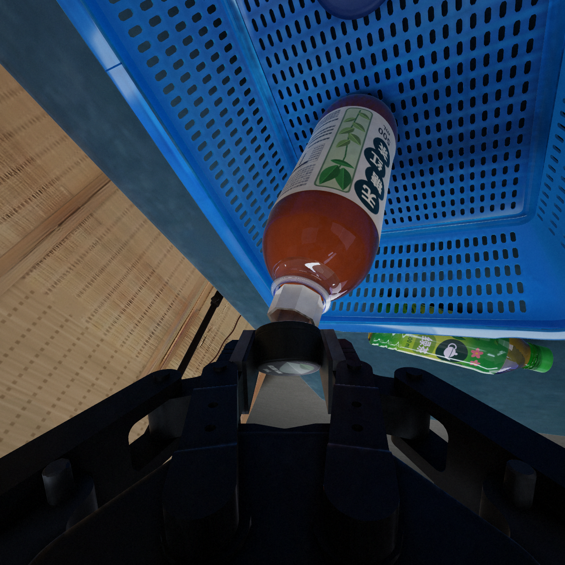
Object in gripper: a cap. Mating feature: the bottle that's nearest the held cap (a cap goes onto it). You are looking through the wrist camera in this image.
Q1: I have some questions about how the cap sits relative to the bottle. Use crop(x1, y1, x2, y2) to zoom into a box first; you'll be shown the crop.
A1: crop(240, 290, 340, 390)
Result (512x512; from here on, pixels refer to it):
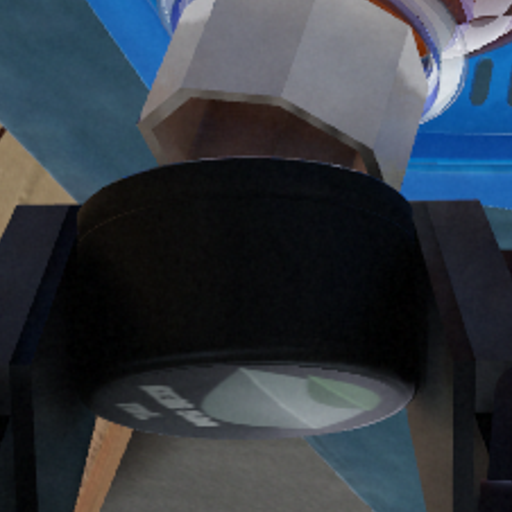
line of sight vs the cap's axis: 70°
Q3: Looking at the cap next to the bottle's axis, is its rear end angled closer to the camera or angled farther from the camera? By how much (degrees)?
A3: farther, 6°
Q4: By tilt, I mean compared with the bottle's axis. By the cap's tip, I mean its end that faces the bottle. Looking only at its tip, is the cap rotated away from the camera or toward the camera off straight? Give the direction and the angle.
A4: Toward the camera, 6°
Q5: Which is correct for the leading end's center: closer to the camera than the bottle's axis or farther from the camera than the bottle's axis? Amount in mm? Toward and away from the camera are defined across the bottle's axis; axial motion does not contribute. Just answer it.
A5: 0 mm
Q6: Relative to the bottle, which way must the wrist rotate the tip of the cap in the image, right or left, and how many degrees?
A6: Right, 19 degrees
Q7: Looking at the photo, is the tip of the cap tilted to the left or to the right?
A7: To the left.
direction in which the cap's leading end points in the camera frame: [-0.01, -0.87, 0.49]
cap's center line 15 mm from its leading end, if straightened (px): (193, 365)
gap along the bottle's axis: 6 mm
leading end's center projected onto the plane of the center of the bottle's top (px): (262, 166)
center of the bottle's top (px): (264, 167)
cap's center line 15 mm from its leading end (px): (247, 381)
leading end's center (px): (244, 217)
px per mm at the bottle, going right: 10.7
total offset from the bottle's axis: 0 mm
